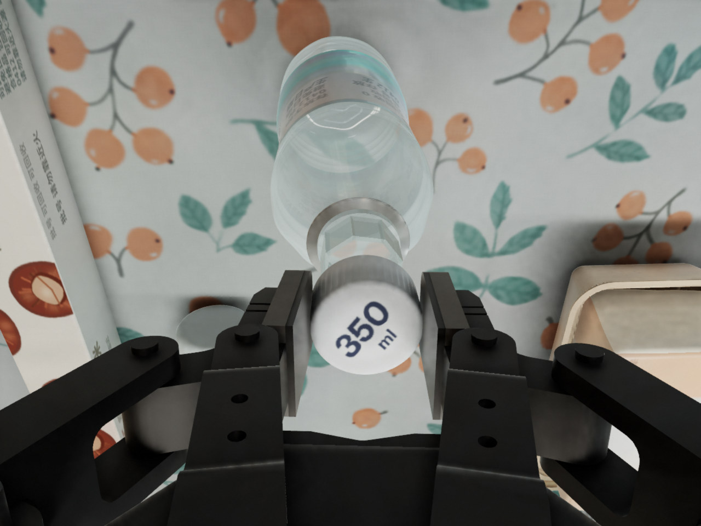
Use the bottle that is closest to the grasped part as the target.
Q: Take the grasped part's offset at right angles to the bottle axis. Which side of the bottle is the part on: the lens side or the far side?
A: the far side
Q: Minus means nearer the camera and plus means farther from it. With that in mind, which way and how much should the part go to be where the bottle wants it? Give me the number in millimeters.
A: -3 mm
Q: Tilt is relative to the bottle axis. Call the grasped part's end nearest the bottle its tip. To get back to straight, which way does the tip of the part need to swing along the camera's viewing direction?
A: Toward the camera
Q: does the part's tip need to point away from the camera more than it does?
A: no
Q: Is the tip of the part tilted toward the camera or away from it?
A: away
